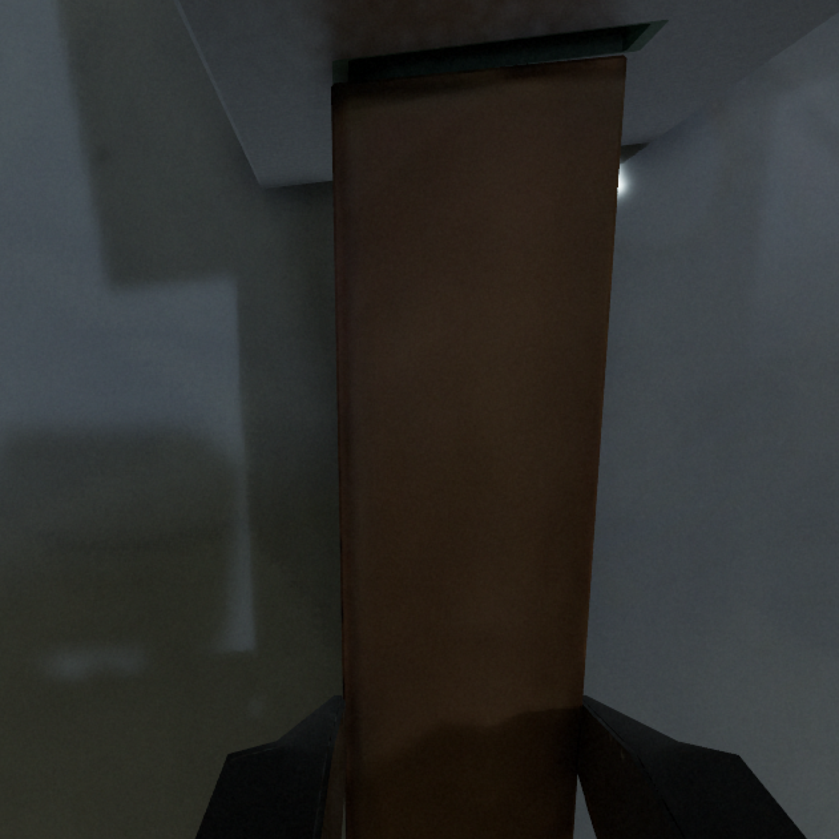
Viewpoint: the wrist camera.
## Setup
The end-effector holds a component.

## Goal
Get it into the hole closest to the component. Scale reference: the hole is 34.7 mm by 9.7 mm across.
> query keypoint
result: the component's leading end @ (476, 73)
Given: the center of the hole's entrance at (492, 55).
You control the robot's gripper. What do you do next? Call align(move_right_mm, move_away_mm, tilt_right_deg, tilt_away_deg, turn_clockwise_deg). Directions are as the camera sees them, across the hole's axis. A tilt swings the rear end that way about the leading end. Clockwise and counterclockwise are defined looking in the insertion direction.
align(2.0, 0.5, 6, 0, 9)

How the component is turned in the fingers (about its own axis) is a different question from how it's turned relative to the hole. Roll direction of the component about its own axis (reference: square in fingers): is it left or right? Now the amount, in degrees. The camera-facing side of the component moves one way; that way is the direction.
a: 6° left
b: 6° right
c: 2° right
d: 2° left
a

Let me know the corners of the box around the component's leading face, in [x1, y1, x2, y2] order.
[331, 53, 627, 90]

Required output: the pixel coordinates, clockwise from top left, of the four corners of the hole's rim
(348, 59), (652, 22), (625, 51), (347, 85)

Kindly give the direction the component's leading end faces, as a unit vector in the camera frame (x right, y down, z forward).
[-0.02, -0.95, -0.30]

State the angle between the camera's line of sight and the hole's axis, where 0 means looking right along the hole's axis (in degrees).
75°

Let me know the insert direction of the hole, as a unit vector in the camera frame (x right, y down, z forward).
[-0.11, -0.95, -0.28]

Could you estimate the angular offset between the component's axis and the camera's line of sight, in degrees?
76°

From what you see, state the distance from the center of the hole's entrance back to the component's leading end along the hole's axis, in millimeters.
2 mm

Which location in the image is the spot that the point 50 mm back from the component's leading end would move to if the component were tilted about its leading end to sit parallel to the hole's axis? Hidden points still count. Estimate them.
(504, 489)

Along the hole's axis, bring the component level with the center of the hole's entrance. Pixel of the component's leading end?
(475, 57)

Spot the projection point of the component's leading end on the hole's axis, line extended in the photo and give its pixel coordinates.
(493, 71)
